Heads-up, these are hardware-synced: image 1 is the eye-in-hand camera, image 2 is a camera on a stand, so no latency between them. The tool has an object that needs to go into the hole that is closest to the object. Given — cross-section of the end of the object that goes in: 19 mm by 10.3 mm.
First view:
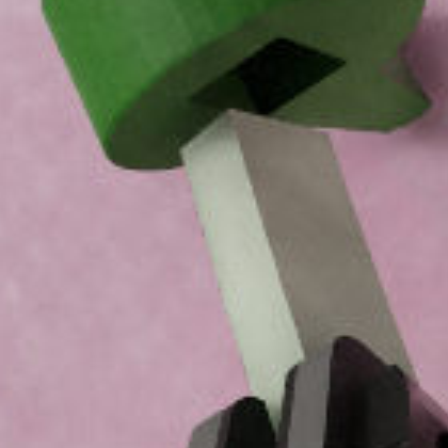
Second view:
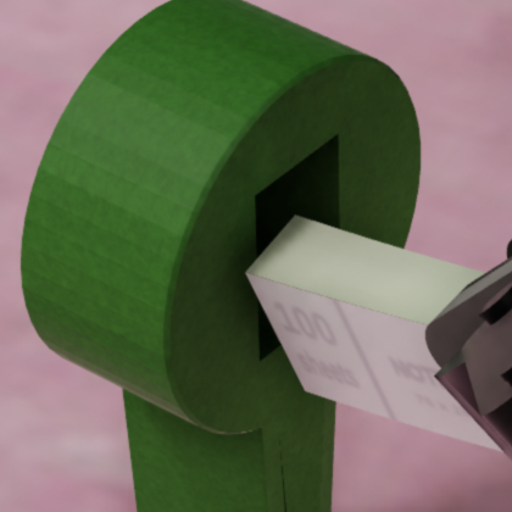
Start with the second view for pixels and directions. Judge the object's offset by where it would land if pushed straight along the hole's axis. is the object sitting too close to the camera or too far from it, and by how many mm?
too close to the camera, 3.2 mm
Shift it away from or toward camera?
Away
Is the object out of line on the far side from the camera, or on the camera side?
On the camera side, 3.2 mm.
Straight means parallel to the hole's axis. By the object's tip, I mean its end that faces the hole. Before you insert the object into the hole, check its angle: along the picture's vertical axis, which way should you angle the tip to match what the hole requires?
Up
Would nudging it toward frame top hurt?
No
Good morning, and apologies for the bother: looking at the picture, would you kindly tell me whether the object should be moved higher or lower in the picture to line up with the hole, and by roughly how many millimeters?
Higher, by 5.7 mm
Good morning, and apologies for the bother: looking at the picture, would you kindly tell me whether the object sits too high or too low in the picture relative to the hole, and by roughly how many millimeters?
Too low, by 5.7 mm
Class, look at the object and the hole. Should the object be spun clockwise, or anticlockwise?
clockwise
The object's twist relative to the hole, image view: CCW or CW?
CCW
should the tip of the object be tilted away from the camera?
no
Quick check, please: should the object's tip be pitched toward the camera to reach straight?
Yes
